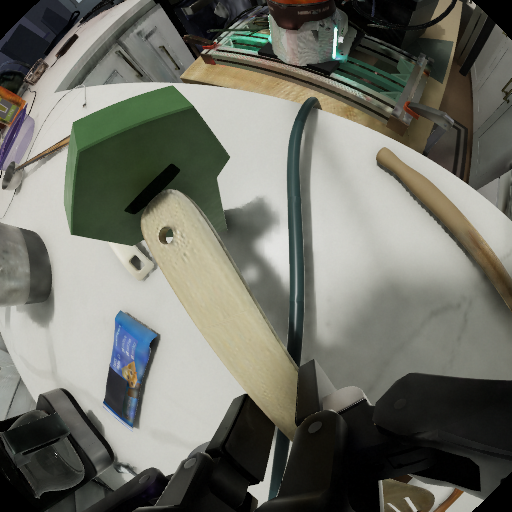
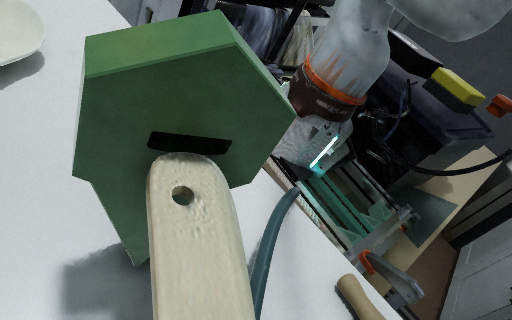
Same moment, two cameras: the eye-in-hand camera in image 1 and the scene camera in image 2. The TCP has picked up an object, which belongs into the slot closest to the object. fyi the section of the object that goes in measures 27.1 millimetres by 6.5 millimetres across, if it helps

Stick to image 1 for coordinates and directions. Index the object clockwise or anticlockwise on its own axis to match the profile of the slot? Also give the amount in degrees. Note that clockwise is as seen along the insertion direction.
1° clockwise

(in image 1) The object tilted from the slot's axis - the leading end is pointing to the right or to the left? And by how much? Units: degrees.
0°

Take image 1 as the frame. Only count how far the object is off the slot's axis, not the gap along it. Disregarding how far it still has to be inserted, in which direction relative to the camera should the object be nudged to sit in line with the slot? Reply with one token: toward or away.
toward

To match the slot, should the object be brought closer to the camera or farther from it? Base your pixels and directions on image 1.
Closer

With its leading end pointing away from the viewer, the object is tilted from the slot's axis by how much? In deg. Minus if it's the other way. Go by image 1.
-6

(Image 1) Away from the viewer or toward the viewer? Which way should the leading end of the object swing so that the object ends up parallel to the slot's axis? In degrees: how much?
6° away
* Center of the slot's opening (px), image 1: [152, 190]
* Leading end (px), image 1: [156, 198]
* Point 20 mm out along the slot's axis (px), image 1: [171, 225]
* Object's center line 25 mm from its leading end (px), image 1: [183, 244]
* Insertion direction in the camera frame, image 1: [-0.57, -0.79, 0.20]
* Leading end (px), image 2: [184, 156]
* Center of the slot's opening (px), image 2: [191, 145]
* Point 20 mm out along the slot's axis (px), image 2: [203, 190]
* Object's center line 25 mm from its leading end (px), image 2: [193, 220]
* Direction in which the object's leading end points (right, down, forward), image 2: [-0.23, -0.81, 0.55]
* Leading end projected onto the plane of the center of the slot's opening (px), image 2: [183, 152]
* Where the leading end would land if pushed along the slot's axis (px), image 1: [155, 195]

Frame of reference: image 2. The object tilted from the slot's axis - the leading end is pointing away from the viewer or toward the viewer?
Toward
